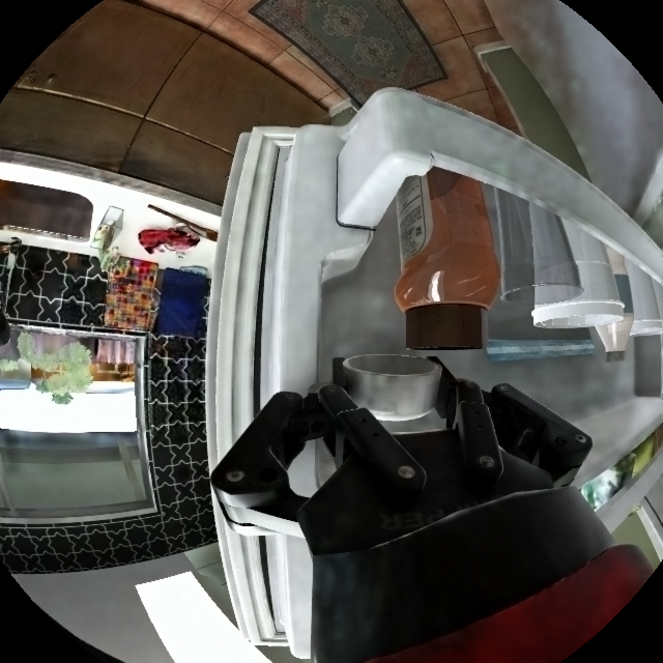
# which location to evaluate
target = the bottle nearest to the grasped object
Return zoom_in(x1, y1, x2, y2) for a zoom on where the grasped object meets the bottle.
zoom_in(180, 180, 520, 520)
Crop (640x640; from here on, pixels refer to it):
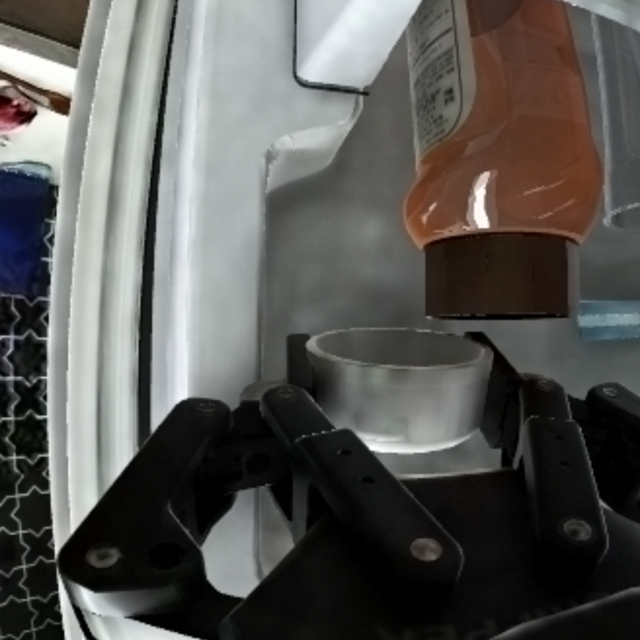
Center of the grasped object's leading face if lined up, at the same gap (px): [501, 344]
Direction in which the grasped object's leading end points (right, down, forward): [0.02, -0.99, -0.10]
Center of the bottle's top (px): [501, 318]
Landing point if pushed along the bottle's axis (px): [400, 317]
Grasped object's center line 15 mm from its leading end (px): [396, 394]
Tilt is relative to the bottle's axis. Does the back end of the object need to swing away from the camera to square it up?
No
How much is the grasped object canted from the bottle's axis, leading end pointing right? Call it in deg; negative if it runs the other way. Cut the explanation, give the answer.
3
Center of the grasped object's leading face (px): [399, 344]
